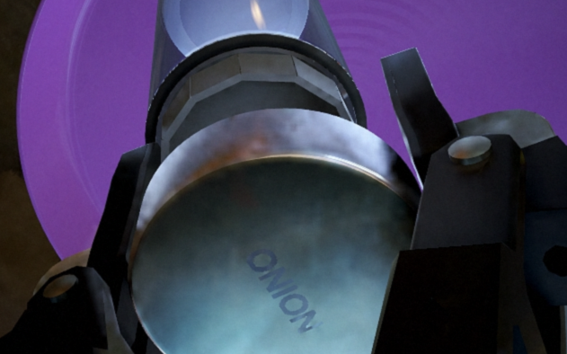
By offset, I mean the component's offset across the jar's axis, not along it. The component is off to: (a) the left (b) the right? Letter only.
b
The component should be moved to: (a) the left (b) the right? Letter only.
a
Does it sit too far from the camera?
No.
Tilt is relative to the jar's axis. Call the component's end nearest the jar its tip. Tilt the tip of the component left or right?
Left
